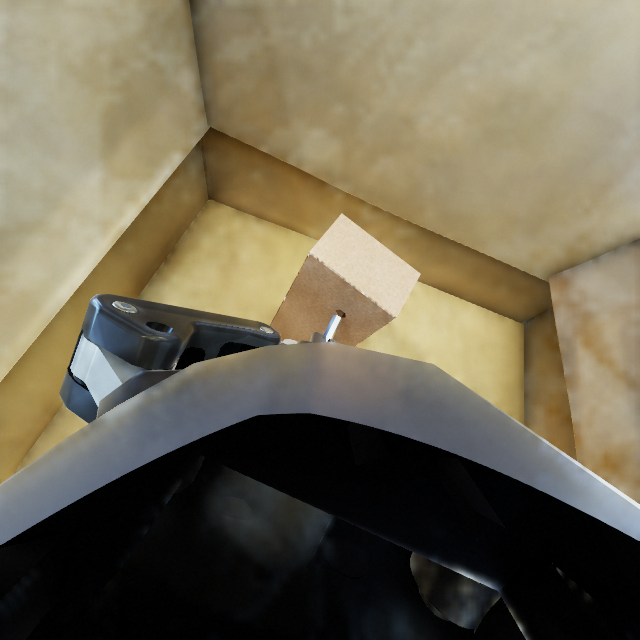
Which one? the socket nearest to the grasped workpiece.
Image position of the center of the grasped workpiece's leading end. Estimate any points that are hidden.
(337, 317)
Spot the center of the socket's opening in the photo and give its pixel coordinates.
(340, 313)
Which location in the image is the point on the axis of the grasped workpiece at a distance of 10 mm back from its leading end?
(330, 332)
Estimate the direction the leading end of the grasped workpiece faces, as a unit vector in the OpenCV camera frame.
[0.43, -0.84, 0.35]
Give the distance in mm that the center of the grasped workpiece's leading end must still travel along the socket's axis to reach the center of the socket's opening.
4 mm
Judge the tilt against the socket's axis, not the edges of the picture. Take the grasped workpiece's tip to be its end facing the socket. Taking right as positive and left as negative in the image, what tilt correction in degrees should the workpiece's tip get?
7°
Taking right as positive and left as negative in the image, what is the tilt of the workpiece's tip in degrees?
-7°
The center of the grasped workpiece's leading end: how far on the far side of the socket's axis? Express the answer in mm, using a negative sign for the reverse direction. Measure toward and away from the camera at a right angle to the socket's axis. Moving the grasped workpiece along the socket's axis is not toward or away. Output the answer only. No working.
-2
